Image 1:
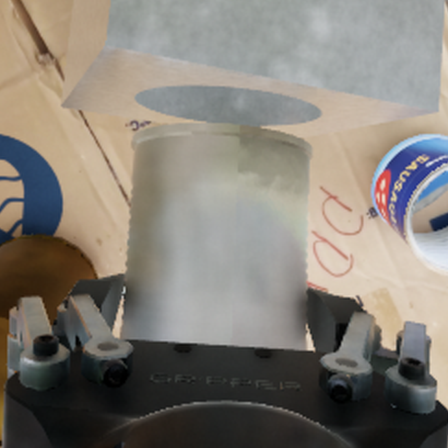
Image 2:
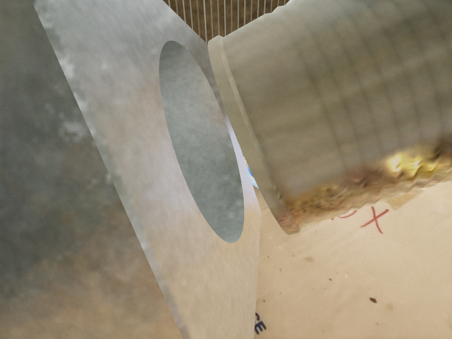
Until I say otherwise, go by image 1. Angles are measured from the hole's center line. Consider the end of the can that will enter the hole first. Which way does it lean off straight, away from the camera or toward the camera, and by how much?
Away from the camera, 5.9°
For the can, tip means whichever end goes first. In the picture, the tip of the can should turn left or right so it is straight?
right
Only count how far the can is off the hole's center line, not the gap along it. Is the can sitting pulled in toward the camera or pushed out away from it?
Pushed out away from the camera, 3.1 mm.
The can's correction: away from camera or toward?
Toward the camera.
